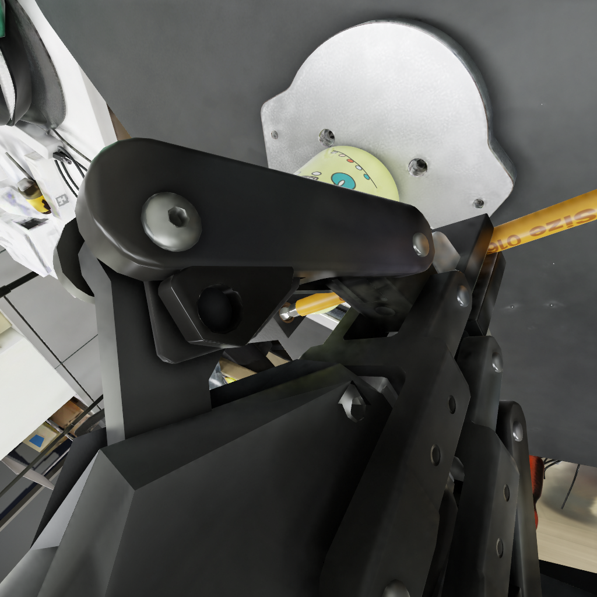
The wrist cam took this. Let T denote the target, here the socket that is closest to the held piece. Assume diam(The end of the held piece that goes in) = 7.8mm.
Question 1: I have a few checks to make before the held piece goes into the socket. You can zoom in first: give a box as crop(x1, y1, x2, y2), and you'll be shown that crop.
crop(240, 270, 340, 370)
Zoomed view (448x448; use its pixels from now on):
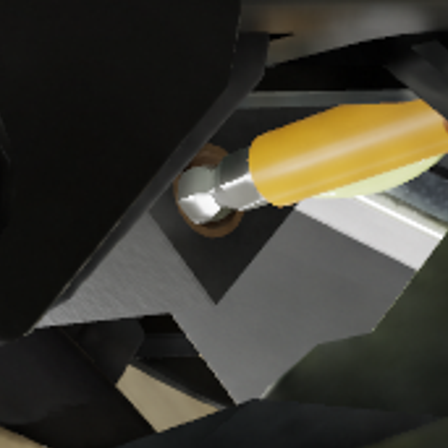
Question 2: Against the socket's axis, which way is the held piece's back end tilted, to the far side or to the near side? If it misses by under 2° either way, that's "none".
Far side
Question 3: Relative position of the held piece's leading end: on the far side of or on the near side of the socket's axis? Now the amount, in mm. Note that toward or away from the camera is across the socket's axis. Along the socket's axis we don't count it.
Near side, 3.7 mm
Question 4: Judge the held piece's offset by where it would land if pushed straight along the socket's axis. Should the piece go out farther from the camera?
Yes
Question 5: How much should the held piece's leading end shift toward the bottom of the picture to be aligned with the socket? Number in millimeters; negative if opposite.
-0.5
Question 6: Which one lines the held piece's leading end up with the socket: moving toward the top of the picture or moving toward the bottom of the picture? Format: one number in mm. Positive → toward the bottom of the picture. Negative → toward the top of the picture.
-0.5
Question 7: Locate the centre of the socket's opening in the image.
[210, 190]
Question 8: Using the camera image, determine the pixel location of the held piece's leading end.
[191, 199]
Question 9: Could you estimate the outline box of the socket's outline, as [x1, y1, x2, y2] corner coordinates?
[180, 152, 240, 228]
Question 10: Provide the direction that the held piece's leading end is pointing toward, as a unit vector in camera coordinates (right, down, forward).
[-0.74, 0.28, 0.61]
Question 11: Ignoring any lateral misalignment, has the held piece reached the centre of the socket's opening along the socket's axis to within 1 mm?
Yes
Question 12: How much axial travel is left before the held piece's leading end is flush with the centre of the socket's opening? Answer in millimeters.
0.9 mm
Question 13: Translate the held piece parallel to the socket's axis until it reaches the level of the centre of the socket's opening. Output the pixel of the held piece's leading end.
[186, 200]
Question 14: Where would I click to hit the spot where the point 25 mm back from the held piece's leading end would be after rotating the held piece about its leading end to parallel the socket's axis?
[357, 166]
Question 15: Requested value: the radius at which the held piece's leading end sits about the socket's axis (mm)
3.8 mm
